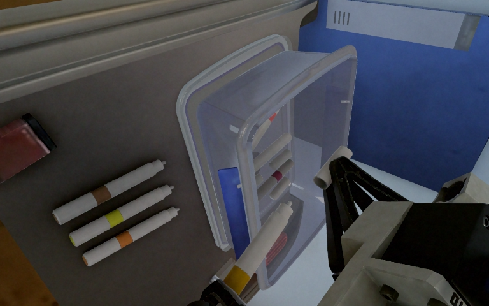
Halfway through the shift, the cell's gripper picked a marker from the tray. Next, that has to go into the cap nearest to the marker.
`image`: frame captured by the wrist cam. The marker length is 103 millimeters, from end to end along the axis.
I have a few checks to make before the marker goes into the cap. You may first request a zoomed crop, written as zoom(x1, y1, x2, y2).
zoom(240, 130, 370, 260)
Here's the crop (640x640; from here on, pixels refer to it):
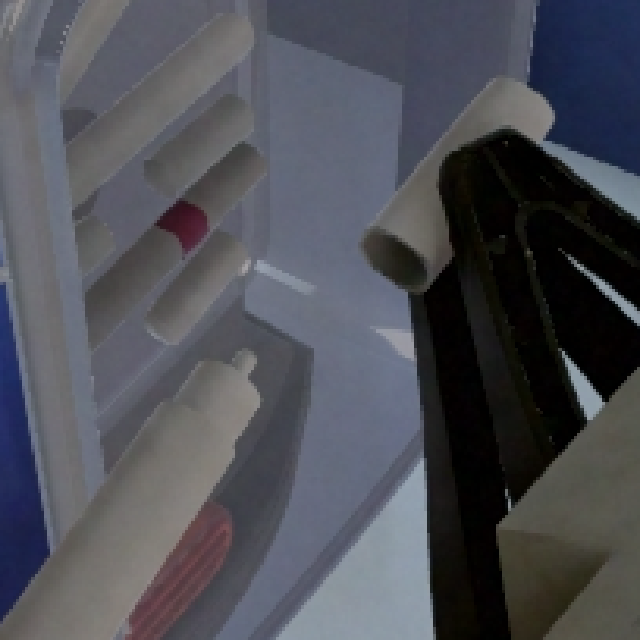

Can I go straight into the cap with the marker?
Not yet. Swing the marker's tail end 4.3° to the left and 4.6° away from the viewer, pivoting on its leading end. Shift the marker 7.7 mm to the right and 2.4 mm away from the viewer. Then slide it straight in.

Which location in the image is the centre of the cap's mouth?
(395, 260)

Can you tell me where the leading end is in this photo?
(251, 352)

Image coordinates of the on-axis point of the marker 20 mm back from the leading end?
(178, 457)

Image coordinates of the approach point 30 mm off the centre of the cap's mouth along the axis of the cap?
(281, 402)

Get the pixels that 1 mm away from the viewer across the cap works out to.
3.3

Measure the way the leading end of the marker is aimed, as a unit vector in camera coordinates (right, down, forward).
[0.58, -0.65, 0.50]

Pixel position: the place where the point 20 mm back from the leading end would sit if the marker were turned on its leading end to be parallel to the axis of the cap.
(167, 454)

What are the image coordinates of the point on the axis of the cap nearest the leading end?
(289, 392)

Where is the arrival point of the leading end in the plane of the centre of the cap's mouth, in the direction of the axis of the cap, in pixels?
(359, 222)
